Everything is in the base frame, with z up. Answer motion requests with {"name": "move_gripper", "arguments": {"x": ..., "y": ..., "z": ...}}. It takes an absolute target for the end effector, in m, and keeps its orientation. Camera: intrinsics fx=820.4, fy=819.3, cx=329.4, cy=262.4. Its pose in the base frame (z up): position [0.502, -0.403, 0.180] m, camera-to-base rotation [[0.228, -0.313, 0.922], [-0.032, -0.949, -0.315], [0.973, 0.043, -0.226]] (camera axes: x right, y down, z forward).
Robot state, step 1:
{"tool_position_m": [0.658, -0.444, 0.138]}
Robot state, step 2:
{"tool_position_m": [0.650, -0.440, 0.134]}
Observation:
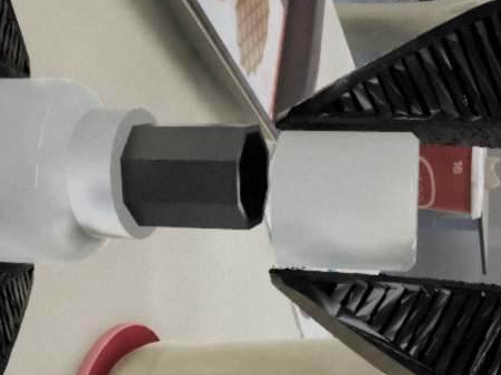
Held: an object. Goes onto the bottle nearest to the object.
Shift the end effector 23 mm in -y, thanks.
{"name": "move_gripper", "arguments": {"x": 0.650, "y": -0.463, "z": 0.134}}

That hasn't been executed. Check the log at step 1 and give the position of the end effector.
[0.658, -0.444, 0.138]

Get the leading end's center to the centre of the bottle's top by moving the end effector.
{"name": "move_gripper", "arguments": {"x": 0.651, "y": -0.436, "z": 0.128}}
